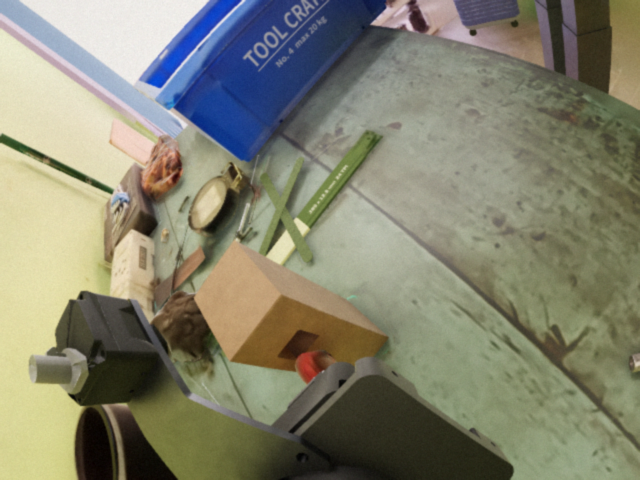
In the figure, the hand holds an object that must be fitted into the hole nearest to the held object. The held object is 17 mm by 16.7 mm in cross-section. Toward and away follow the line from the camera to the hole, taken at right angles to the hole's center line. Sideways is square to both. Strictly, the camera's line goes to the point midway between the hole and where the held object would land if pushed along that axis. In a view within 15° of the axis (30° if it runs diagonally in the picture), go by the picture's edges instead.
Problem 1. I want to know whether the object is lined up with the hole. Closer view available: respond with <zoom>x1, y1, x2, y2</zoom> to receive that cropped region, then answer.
<zoom>260, 300, 360, 400</zoom>
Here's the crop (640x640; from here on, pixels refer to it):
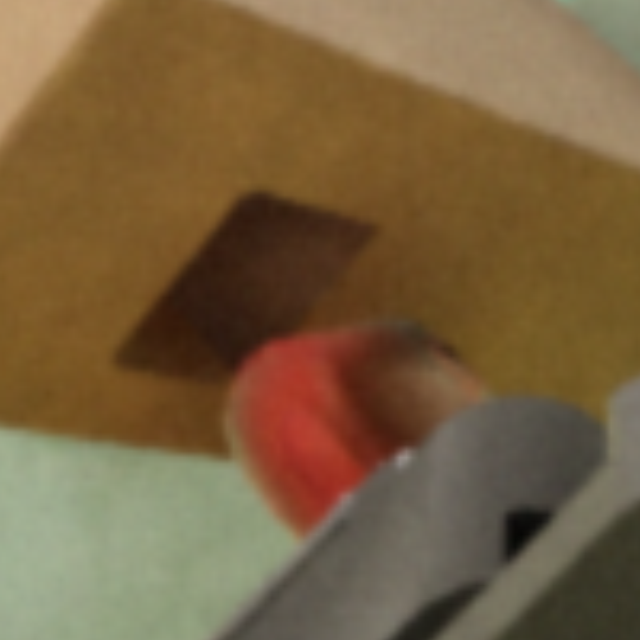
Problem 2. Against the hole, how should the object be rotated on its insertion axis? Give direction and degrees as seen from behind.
Clockwise 12°
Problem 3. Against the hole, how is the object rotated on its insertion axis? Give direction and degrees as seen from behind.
Anticlockwise 12°
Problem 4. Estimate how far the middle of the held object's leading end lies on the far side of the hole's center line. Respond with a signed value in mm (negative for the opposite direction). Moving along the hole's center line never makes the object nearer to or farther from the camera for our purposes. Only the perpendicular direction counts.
+6.5
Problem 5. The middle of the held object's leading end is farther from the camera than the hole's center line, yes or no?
yes
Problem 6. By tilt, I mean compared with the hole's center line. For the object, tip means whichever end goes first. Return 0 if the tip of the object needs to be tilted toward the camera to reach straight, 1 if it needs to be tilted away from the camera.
1
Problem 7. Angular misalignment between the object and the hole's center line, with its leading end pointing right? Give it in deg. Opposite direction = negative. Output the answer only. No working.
-1
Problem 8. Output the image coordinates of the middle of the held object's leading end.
[292, 354]
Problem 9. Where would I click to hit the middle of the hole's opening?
[246, 295]
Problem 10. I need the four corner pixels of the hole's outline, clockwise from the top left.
[248, 187], [380, 226], [245, 390], [104, 365]
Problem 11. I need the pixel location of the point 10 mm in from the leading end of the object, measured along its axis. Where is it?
[358, 429]
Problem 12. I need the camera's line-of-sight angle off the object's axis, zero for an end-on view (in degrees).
69
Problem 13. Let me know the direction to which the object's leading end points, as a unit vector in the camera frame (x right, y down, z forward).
[-0.63, -0.55, 0.55]
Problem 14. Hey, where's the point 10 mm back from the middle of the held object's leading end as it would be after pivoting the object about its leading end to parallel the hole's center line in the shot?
[352, 425]
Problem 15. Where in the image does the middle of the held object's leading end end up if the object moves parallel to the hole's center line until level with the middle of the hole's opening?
[266, 324]
